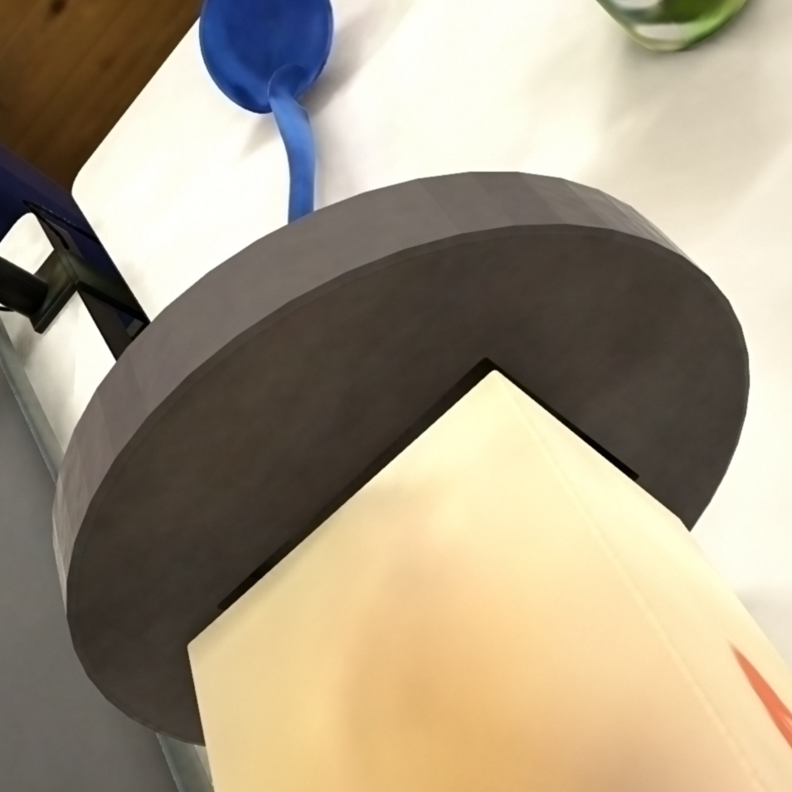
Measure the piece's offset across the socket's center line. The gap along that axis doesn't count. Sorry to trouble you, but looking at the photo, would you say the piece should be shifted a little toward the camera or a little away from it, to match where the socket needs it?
away
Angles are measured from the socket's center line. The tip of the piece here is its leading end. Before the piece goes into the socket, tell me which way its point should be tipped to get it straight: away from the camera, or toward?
Toward
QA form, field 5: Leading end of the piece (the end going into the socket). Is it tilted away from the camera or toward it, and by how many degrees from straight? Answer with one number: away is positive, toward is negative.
4°
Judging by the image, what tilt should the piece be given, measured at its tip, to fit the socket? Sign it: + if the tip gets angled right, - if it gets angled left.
-3°
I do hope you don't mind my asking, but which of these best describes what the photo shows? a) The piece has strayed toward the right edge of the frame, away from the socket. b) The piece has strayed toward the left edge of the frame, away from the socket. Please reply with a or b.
b
